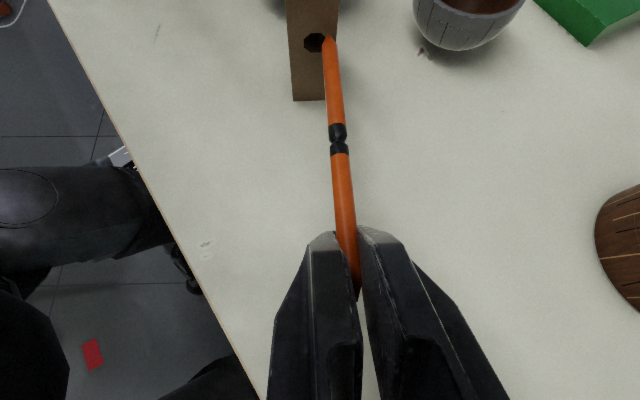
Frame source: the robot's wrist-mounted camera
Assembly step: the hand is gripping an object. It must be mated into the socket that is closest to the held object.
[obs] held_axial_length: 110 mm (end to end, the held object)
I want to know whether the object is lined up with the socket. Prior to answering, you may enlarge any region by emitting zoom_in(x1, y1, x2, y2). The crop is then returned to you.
zoom_in(260, 0, 370, 110)
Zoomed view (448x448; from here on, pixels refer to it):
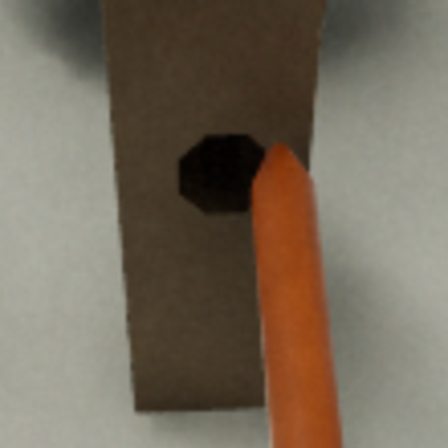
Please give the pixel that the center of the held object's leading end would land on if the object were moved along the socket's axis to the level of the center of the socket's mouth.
[277, 135]
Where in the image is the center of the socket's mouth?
[226, 175]
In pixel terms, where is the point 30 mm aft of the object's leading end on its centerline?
[299, 368]
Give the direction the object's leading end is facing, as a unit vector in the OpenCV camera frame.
[-0.05, -0.90, 0.43]
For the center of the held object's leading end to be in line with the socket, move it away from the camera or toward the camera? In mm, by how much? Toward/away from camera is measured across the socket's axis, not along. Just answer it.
Away, 4.4 mm
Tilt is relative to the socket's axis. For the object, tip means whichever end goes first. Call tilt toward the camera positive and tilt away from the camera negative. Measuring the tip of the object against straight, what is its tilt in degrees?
-4°
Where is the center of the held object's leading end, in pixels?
[279, 154]
